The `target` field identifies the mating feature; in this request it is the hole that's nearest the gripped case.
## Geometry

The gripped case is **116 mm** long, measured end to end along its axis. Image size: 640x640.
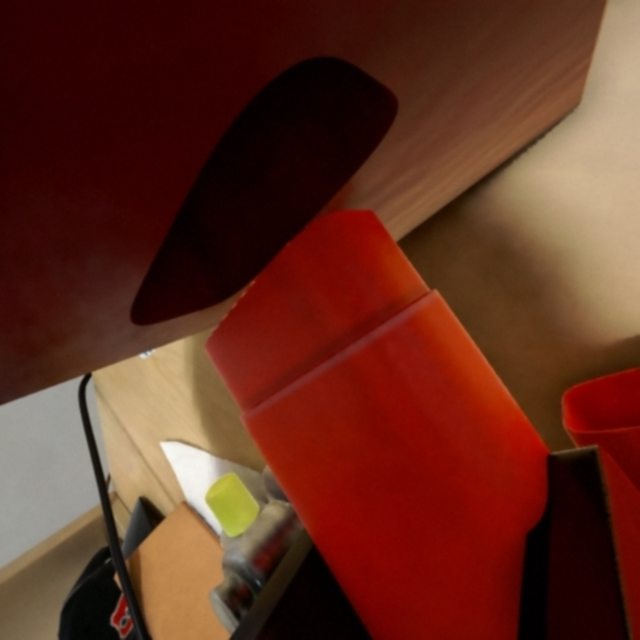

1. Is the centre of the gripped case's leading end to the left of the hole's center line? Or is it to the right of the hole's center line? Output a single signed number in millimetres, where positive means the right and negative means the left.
0.5
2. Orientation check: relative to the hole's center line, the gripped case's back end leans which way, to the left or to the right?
Right
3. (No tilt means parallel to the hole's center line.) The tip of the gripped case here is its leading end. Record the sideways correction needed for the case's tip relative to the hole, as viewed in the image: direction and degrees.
Right, 2°
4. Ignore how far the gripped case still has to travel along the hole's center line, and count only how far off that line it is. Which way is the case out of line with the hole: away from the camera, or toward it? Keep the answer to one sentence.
It is out of line away from the camera.
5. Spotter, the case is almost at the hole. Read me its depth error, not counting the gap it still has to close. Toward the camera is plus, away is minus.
-16.6 mm
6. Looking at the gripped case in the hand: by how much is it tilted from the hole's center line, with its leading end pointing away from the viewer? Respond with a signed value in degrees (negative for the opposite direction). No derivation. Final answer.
3
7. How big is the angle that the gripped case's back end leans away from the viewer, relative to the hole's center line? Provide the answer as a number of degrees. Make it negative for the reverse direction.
-3
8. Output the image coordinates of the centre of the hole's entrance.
(243, 239)
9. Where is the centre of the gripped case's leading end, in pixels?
(278, 290)
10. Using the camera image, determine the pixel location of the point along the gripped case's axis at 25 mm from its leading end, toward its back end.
(357, 413)
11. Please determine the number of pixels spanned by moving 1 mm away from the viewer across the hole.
3.4
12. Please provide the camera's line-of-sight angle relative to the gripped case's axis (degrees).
75
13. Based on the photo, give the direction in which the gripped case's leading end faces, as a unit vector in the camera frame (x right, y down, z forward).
[-0.54, -0.83, 0.12]
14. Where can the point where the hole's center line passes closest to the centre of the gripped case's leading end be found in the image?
(260, 267)
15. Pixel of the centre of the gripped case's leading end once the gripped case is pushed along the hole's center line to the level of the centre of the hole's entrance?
(267, 271)
